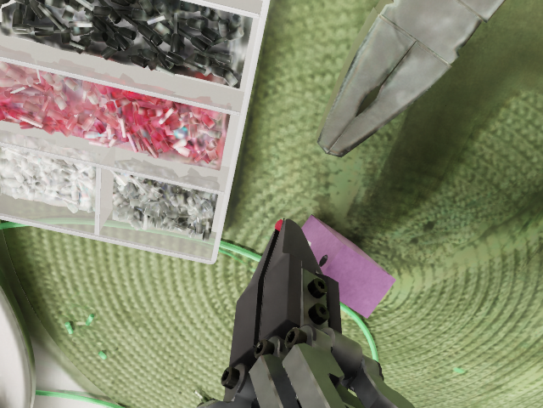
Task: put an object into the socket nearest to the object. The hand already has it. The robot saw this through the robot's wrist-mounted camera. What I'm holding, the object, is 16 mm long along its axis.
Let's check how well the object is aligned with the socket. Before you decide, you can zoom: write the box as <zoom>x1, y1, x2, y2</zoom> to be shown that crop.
<zoom>250, 200, 350, 300</zoom>
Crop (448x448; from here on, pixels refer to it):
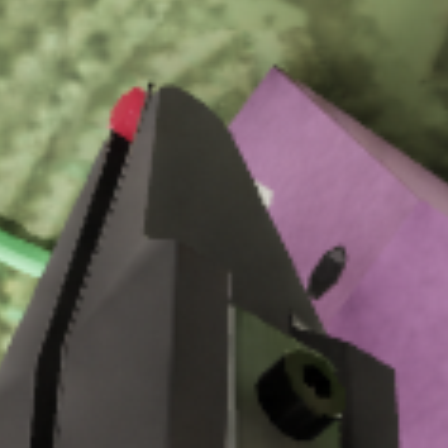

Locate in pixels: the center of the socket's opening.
(326, 272)

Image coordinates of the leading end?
(264, 205)

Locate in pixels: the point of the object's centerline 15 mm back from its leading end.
(126, 110)

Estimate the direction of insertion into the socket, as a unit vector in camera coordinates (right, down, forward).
[0.79, 0.54, 0.30]

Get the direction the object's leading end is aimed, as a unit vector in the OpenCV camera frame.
[0.78, 0.55, 0.29]

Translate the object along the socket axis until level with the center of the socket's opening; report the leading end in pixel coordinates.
(355, 266)

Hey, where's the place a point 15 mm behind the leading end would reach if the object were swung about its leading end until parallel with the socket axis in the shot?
(125, 112)

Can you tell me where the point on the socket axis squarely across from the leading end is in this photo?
(236, 212)

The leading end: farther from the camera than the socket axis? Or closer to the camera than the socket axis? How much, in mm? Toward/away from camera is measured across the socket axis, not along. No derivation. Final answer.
Closer, 4.2 mm
